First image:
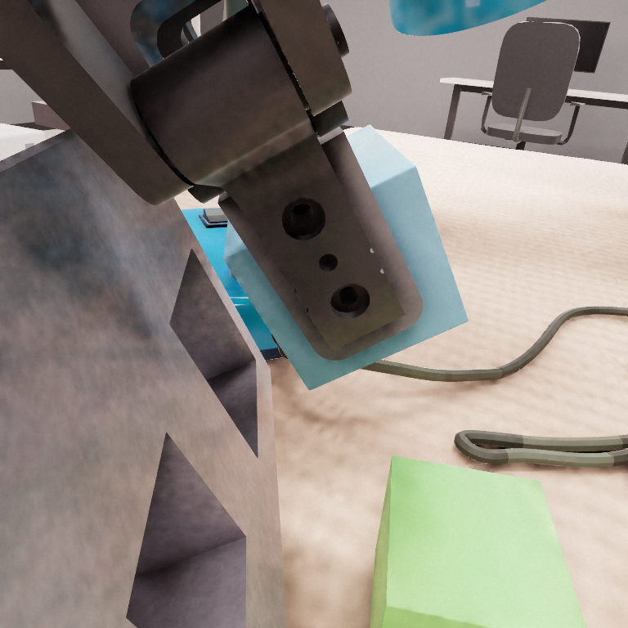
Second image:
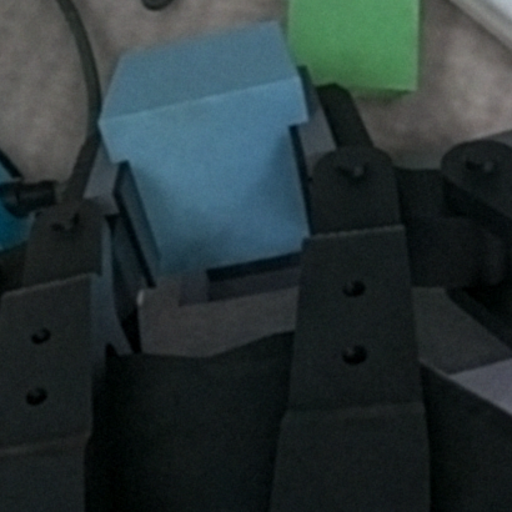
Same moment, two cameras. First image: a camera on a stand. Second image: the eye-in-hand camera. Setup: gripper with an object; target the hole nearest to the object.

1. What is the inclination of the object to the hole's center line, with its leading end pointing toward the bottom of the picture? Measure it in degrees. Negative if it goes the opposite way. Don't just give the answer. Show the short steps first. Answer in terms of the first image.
Leading end at (267, 287)
30 mm back along its center line: (393, 227)
If it were straight, that would be at (395, 233)
The difference has a component of 6.8 px toward the top of the picture
At about 4.73 px/mm, that's 6.8 / 4.73 = 1.4 mm
Its back end leans asin(1.4 / 30) = 3° that way, so its leading end points toward the bottom of the picture
Answer: 3
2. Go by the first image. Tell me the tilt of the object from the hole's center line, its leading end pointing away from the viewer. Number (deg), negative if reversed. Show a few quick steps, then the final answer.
Leading end at (267, 287)
30 mm back along its center line: (393, 227)
If it were straight, that would be at (395, 233)
The difference has a component of 1.1 px toward the viewer
At about 0.65 px/mm, that's 1.1 / 0.65 = 1.7 mm
Its back end leans asin(1.7 / 30) = 3° that way, so its leading end points away from the viewer
Answer: 3
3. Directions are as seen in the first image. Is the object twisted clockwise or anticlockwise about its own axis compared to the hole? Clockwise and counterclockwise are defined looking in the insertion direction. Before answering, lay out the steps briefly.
Across its leading end, its midline runs from (226, 222) to (301, 343)
Matched to the hole, that would run from (226, 221) to (301, 345)
So it's rolled about 2° anticlockwise
Answer: Anticlockwise
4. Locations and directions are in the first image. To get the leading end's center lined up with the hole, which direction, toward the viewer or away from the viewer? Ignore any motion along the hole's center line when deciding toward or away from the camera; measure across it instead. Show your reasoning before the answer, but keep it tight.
The first image: leading end at (267, 287), hole at (222, 346)
The second image: leading end at (237, 214), hole at (260, 246)
Let g be the gap along the axis, d the offset away from the first image's camera, and s the offset downward in the first image
s ≈ -8.1 mm
In the first image it looks 13.7 mm out along the axis: 0.96 g + 0.28 d + 0.01 s = 13.7
In the second image it looks -3.2 mm across the axis (right is positive): -0.84 d + 0.54 s = -3.2
Solving: g = 14.8 mm, d = -1.4 mm
Answer: Away
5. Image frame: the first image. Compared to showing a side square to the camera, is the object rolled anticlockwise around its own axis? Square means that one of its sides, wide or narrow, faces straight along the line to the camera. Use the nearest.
Yes
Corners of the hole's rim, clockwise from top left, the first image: (191, 247), (256, 360), (258, 459), (169, 324)
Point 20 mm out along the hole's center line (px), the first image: (304, 312)
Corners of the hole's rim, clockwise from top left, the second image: (189, 220), (329, 192), (349, 276), (177, 307)
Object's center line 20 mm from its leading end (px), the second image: (217, 134)
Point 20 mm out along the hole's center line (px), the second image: (242, 174)
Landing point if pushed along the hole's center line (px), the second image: (251, 267)
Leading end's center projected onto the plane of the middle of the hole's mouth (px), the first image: (206, 313)
